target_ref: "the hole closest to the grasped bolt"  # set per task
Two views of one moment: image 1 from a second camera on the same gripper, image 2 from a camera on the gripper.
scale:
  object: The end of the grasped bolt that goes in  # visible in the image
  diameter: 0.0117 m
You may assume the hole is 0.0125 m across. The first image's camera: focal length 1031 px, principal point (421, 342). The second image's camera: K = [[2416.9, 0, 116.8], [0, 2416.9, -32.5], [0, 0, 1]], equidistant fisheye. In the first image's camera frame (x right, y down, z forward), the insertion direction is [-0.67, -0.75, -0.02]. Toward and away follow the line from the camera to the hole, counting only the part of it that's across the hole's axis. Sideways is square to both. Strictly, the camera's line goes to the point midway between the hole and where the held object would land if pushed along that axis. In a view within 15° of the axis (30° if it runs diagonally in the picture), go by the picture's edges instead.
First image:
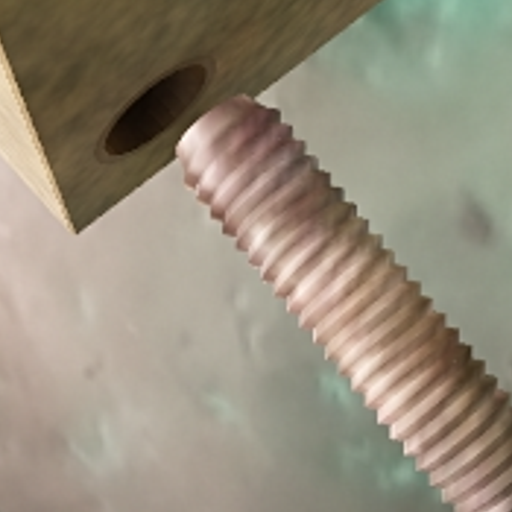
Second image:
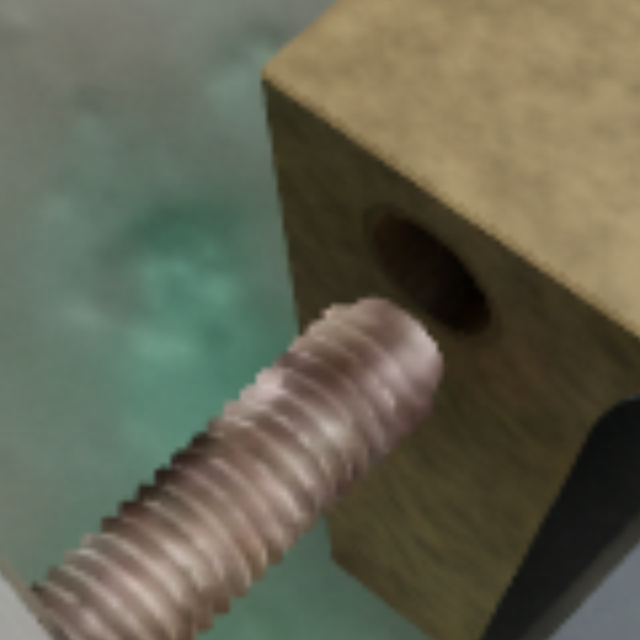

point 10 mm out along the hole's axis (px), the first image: (226, 188)
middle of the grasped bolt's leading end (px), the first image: (213, 126)
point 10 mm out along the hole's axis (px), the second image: (346, 357)
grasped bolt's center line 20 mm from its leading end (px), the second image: (230, 504)
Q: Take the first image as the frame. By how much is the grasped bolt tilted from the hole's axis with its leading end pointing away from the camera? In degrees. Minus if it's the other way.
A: 2
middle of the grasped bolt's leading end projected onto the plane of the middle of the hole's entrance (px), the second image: (440, 302)
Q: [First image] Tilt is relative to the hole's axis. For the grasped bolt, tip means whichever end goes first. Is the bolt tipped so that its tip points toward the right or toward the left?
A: Its tip points toward the right.
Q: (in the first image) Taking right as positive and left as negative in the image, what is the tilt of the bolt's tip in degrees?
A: 2°
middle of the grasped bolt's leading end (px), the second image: (401, 340)
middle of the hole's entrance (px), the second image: (431, 275)
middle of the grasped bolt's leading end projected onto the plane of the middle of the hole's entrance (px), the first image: (180, 89)
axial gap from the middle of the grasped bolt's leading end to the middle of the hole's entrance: 5 mm
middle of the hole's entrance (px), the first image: (156, 111)
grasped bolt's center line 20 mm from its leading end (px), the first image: (345, 286)
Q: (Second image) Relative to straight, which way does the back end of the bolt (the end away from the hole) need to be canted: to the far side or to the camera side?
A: Far side
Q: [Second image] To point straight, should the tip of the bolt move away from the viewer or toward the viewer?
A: toward
